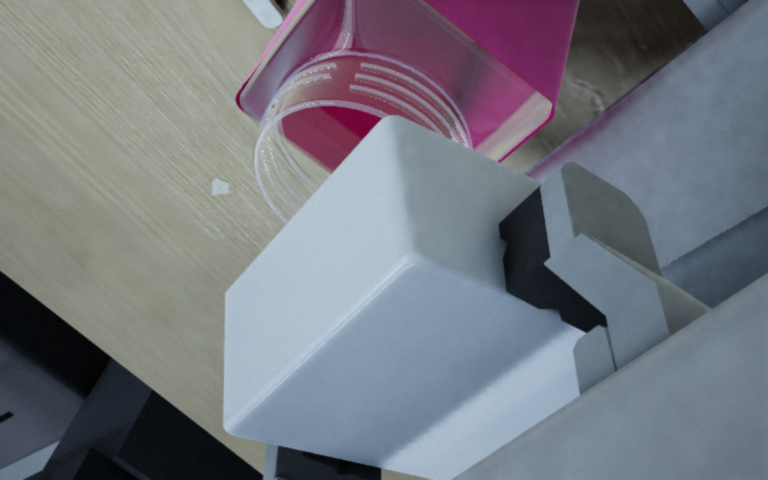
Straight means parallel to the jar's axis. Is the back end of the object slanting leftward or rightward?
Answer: It slants rightward.
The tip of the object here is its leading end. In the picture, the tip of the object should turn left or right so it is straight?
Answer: right
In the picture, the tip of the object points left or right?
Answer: left
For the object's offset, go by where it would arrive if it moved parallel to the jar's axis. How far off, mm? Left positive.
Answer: -18 mm
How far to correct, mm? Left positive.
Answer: 18 mm
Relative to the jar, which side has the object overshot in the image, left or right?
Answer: Right
